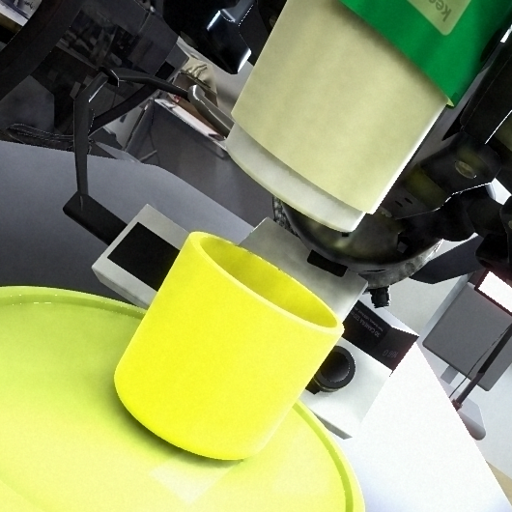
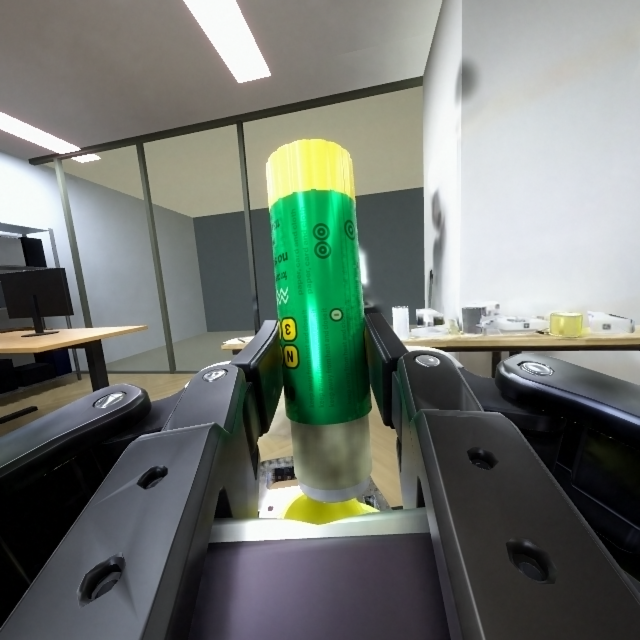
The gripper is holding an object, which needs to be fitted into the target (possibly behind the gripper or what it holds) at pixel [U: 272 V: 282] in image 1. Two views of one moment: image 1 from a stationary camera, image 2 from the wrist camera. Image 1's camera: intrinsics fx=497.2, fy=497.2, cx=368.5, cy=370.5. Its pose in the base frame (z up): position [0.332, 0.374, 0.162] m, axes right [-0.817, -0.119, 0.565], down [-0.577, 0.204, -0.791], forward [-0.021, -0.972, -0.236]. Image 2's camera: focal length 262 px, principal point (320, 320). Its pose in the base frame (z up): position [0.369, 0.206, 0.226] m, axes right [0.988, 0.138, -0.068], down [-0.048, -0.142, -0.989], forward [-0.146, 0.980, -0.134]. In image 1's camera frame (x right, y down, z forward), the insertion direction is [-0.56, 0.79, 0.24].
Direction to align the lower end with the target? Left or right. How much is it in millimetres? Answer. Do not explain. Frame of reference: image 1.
right, 5.2 mm

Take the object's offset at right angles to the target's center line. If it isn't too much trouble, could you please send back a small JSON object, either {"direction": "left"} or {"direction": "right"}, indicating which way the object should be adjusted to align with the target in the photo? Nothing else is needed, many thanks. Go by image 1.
{"direction": "right"}

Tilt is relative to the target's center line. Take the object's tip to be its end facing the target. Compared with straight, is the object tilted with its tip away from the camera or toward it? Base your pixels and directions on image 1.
It's tilted with its tip away from the camera.

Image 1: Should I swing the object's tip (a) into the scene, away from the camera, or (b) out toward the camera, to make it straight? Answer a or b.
b
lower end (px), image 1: (291, 189)
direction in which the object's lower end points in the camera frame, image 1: [-0.57, 0.73, 0.37]
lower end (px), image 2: (334, 479)
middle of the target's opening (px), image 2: (322, 519)
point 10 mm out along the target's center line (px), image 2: (320, 494)
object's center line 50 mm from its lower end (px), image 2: (322, 336)
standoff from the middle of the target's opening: 15.1 mm
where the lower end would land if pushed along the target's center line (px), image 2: (336, 518)
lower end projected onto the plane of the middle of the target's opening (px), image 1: (246, 265)
